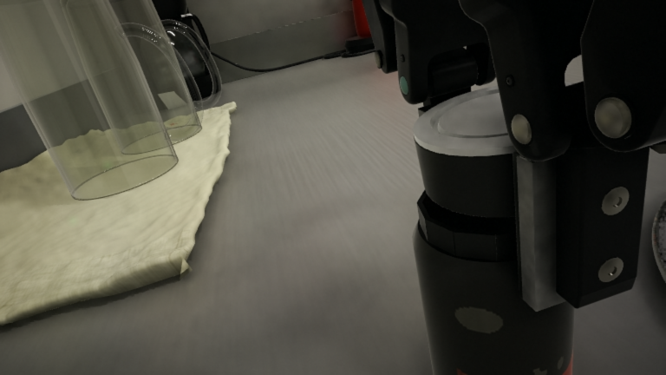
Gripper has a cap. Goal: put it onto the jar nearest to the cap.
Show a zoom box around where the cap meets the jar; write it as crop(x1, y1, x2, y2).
crop(296, 5, 666, 375)
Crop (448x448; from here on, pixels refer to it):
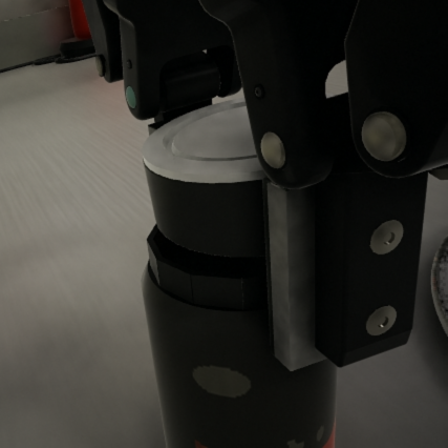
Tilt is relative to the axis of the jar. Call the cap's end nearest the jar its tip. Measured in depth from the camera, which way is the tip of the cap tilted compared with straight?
Away from the camera
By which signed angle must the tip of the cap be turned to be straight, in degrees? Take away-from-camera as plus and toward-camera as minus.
-2°
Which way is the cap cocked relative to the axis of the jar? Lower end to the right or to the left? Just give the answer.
right
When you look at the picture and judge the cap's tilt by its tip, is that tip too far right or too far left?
The tip is too far right.
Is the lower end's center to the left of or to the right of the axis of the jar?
right
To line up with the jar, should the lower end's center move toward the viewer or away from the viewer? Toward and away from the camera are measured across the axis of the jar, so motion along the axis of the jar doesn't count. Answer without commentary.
toward
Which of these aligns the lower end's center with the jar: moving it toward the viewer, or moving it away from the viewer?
toward
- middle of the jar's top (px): (231, 232)
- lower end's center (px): (254, 202)
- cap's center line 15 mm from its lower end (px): (247, 135)
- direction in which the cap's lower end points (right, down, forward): [0.28, 0.86, 0.42]
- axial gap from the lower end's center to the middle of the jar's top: 5.3 mm
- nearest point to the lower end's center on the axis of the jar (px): (230, 210)
